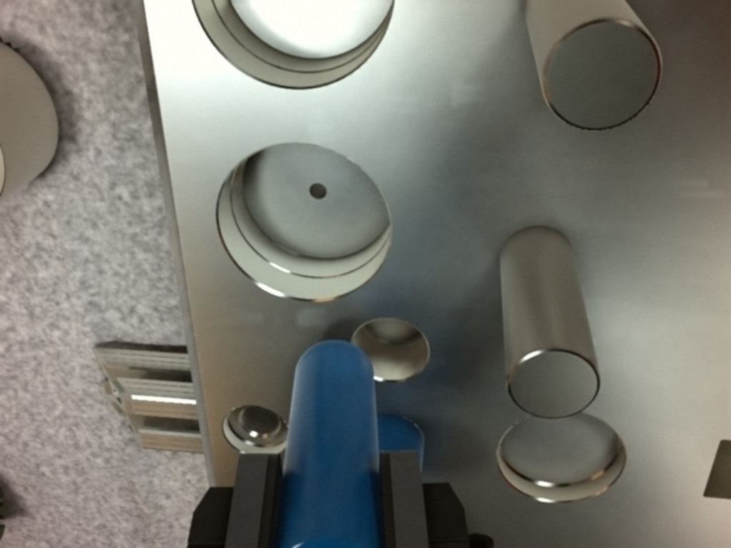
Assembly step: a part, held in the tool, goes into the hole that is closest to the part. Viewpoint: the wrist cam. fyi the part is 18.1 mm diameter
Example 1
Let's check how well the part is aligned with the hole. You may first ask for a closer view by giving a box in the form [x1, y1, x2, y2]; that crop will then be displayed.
[150, 168, 530, 548]
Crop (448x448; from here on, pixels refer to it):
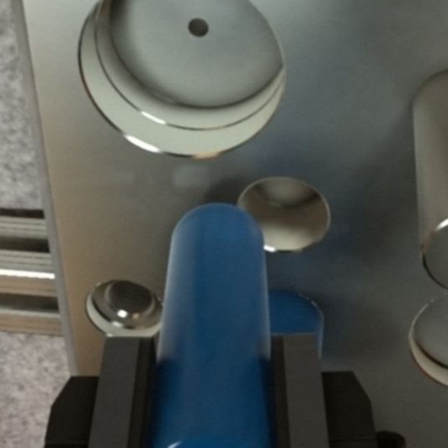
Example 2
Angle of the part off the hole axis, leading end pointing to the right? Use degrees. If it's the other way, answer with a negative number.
-7
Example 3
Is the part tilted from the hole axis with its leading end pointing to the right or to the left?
Left
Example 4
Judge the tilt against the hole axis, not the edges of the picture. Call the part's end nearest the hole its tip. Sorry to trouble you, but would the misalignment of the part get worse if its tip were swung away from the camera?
Yes
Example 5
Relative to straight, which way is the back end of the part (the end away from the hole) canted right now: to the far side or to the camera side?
Camera side
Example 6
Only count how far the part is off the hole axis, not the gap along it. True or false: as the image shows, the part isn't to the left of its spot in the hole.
False
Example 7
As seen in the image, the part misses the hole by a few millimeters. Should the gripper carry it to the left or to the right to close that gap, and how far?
To the right, 11.5 mm
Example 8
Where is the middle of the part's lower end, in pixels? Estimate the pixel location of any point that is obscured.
(218, 242)
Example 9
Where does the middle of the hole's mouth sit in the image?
(282, 215)
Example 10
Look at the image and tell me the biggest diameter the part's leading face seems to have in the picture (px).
92
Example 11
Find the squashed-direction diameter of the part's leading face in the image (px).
80
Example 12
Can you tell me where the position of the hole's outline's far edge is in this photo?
(274, 249)
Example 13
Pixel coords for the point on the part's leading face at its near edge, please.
(225, 201)
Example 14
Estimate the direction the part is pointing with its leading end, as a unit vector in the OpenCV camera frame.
[-0.02, -0.39, 0.92]
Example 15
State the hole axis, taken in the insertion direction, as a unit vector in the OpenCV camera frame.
[0.13, -0.52, 0.85]
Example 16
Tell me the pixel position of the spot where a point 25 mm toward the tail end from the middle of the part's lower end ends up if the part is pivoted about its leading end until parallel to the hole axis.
(194, 332)
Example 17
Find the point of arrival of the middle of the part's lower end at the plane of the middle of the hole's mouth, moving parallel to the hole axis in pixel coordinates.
(226, 210)
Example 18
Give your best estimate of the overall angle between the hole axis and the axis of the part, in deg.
12
